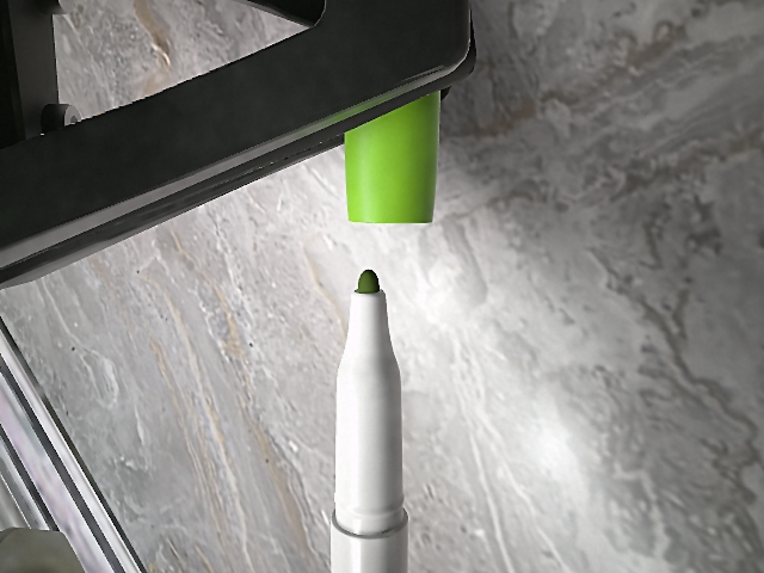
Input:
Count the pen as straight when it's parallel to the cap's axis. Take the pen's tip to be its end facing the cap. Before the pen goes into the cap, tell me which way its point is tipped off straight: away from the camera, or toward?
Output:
Toward

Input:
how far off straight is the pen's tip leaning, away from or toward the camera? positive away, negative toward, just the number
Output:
-5°

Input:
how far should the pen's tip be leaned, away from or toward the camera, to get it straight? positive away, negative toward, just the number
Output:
+5°

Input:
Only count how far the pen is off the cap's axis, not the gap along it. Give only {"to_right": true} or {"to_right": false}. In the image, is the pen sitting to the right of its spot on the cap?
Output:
{"to_right": false}

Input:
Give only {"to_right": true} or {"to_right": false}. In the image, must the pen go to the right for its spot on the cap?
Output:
{"to_right": true}
